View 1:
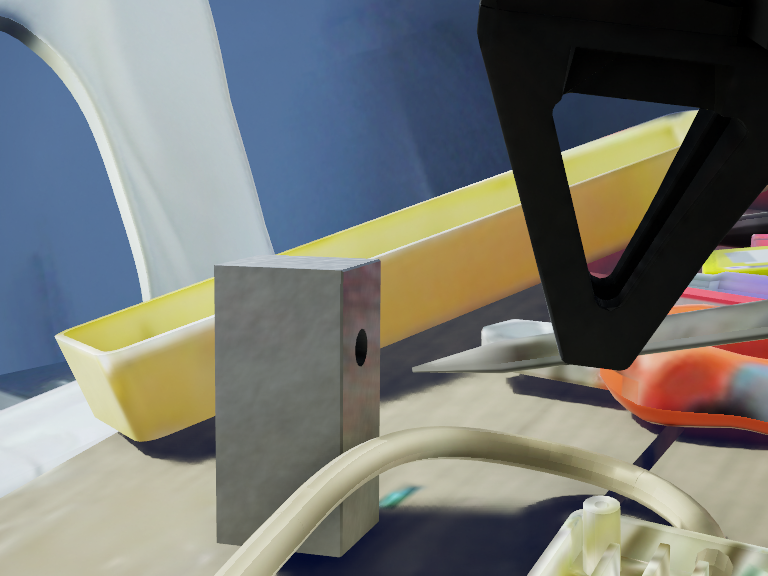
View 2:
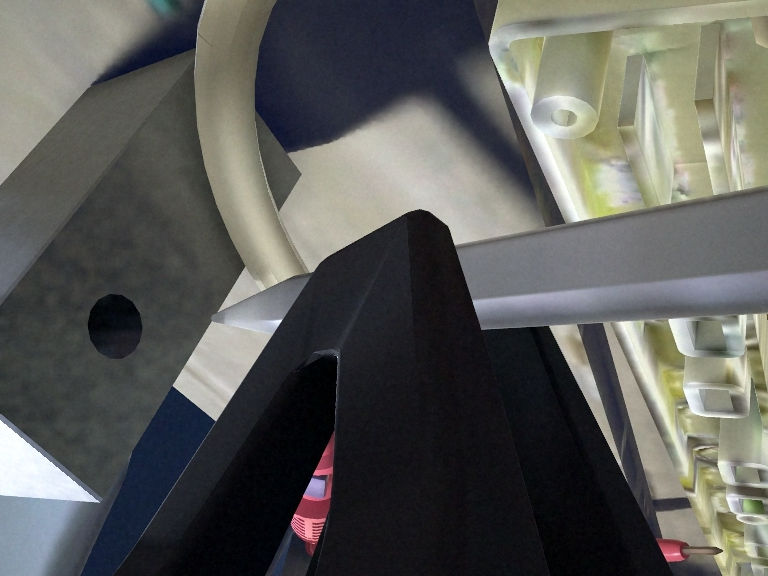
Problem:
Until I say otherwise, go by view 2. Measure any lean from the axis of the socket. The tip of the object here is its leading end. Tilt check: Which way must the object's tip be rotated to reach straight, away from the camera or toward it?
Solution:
The tip must be rotated 14° toward the camera.
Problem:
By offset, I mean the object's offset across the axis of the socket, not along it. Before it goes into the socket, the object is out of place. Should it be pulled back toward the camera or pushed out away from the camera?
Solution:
Pulled back
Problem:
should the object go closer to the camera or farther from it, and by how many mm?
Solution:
closer to the camera, 5.3 mm
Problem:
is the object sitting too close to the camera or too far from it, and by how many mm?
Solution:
too far from the camera, 5.3 mm
